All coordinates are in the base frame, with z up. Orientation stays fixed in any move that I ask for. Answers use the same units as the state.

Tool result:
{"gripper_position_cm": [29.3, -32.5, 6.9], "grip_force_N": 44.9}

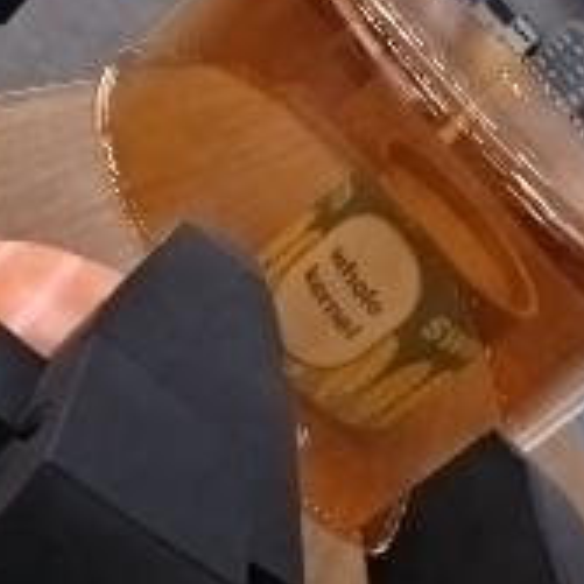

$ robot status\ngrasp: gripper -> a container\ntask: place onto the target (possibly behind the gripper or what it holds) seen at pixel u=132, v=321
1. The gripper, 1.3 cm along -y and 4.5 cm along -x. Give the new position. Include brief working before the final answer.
Now at [29.3, -32.5, 6.9]
Move by [-4.5, -1.3, 0.0]
x: 29.3 - 4.5 = 24.8
y: -32.5 - 1.3 = -33.8
z: 6.9 + 0.0 = 6.9
Final answer: [24.8, -33.8, 6.9]

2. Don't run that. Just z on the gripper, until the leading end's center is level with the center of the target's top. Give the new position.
[29.3, -32.5, 3.4]
